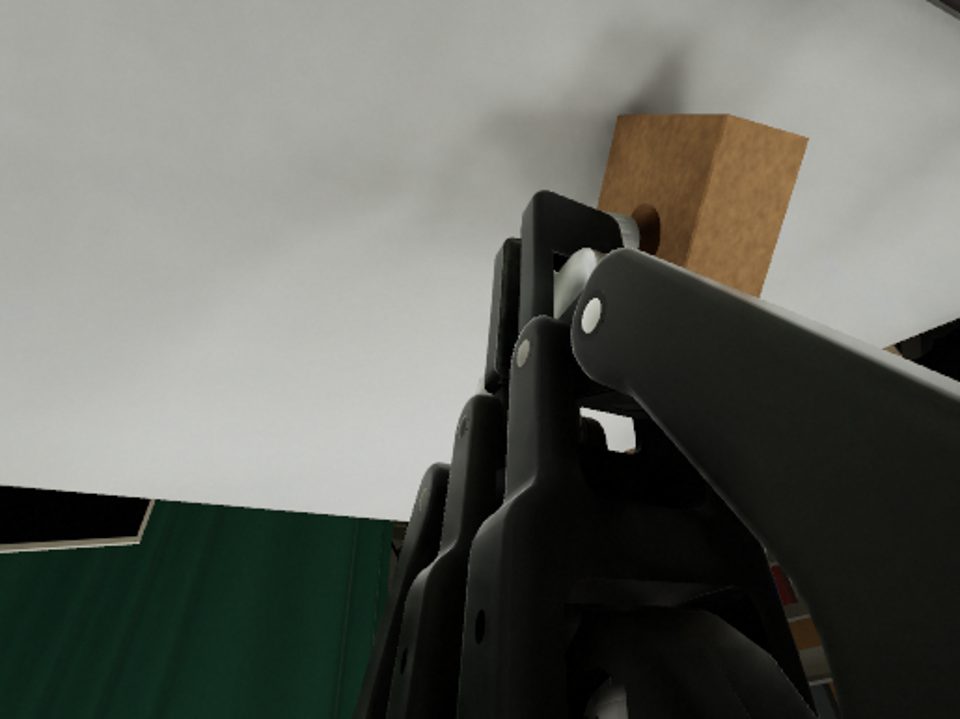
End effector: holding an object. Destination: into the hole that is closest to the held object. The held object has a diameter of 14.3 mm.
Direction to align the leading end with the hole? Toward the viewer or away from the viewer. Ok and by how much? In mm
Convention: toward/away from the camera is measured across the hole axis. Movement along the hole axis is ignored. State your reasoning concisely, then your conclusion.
Leading end at [621, 240], hole at [641, 236]
Gap along the axis ≈ 7.8 mm
Pushed straight in, it lands at [646, 244]
Its miss has a component of 6.5 px toward the viewer
Scale that way ≈ 1.88 px/mm
Offset = 6.5 / 1.88 = 3.5 mm
Answer: away, 3.5 mm
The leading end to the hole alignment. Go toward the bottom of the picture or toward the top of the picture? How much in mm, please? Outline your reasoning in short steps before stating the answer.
Leading end at [621, 240], hole at [641, 236]
Gap along the axis ≈ 7.8 mm
Pushed straight in, it lands at [646, 244]
Its miss has a component of 6.5 px toward the bottom of the picture
Scale that way ≈ 3.54 px/mm
Offset = 6.5 / 3.54 = 1.8 mm
Answer: up, 1.8 mm
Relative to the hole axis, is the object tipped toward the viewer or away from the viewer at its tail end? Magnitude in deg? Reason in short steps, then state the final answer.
Leading end at [621, 240]
10 mm back along its center line: [593, 237]
If it were straight, that would be at [588, 236]
The difference has a component of 3.5 px toward the viewer
At about 1.61 px/mm, that's 3.5 / 1.61 = 2.2 mm
Its tail end leans asin(2.2 / 10) = 13° that way, so its leading end points away from the viewer
Answer: toward, 13 deg
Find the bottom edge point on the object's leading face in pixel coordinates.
[618, 266]
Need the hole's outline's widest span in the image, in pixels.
68 px
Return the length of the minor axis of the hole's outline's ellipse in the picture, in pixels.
36 px
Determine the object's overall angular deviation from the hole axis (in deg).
13 deg
